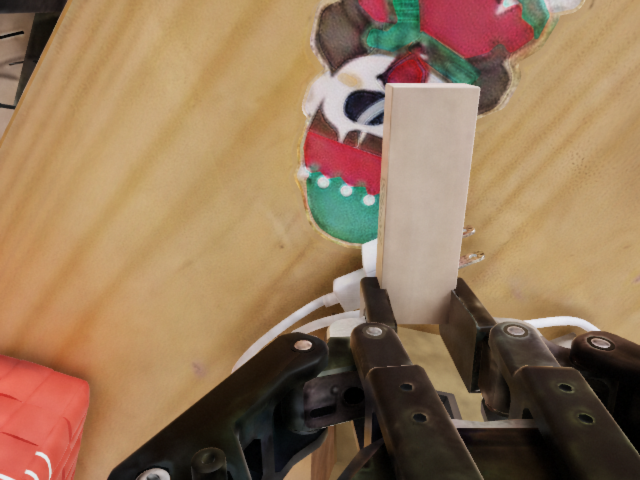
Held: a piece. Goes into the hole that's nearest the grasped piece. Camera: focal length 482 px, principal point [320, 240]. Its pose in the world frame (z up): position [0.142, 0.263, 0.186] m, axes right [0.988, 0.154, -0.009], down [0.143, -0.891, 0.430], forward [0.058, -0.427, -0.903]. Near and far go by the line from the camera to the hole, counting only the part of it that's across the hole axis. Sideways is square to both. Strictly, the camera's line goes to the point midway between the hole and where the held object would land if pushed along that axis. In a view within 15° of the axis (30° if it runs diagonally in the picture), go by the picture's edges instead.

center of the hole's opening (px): [417, 406]
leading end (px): [411, 313]
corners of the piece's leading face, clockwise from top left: [373, 303], [441, 303], [451, 325], [378, 324]
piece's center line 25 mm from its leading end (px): [417, 246]
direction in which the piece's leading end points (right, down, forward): [-0.01, 0.93, 0.37]
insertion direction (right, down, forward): [-0.24, 0.88, 0.42]
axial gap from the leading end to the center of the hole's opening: 36.9 mm

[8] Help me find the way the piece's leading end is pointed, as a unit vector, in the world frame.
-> [0.15, -0.99, 0.07]

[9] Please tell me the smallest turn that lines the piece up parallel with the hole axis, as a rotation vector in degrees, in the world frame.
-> [4, 0, -13]

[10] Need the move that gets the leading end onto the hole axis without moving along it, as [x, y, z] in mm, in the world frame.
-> [14.3, -1.2, 3.2]

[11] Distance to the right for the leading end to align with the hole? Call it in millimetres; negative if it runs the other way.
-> 14.4

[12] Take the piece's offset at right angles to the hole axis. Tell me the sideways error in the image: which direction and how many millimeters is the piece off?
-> Left, 14.4 mm

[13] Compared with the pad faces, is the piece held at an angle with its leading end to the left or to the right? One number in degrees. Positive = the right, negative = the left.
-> 0

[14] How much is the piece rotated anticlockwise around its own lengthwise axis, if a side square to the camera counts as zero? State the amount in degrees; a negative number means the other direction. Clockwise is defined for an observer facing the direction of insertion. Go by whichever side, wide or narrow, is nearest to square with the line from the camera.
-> 13

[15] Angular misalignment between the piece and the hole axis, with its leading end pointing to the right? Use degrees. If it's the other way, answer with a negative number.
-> 14
